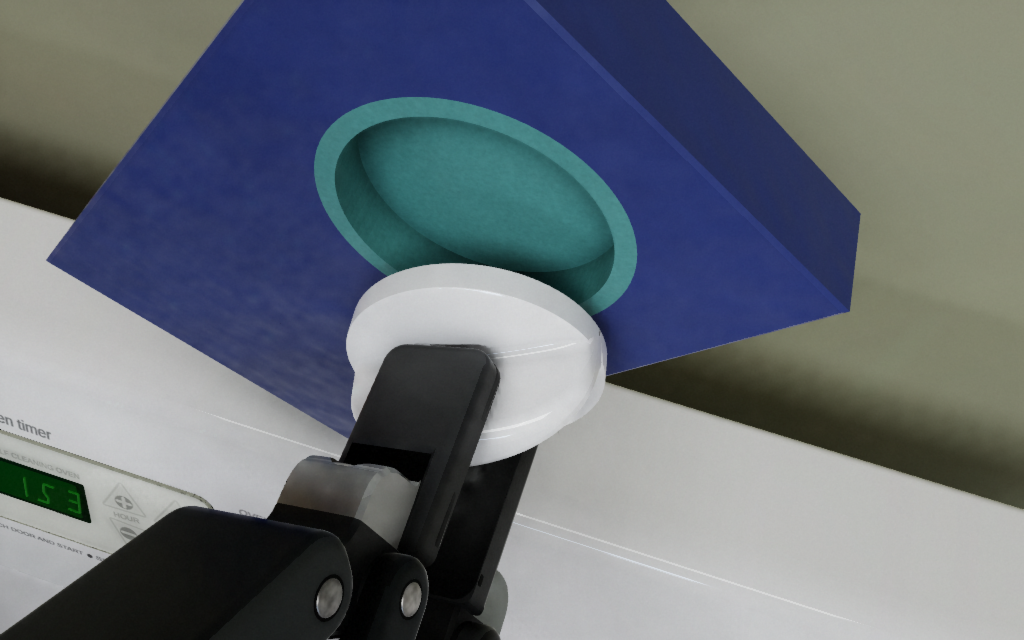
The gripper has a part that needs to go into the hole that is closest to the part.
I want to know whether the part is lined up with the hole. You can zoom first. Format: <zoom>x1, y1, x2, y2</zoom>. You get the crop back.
<zoom>220, 0, 830, 610</zoom>
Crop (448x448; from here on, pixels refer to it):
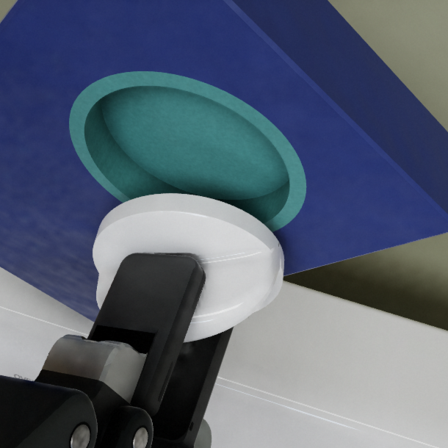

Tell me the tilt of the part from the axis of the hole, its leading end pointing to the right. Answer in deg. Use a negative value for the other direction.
-8

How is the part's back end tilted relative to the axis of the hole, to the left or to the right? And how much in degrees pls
right, 8 degrees

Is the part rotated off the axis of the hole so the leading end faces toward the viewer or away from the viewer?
away

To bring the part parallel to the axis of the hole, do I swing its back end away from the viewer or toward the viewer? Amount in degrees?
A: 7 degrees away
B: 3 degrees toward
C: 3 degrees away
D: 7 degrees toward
A

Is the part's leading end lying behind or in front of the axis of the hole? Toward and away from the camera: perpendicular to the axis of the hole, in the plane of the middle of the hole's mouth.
behind

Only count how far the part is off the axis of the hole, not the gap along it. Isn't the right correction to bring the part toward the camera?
Yes
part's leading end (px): [190, 255]
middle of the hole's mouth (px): [184, 167]
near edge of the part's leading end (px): [213, 199]
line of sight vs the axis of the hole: 55 degrees
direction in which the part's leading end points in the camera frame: [0.13, -0.79, 0.60]
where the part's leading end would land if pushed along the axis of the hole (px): [200, 228]
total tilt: 11 degrees
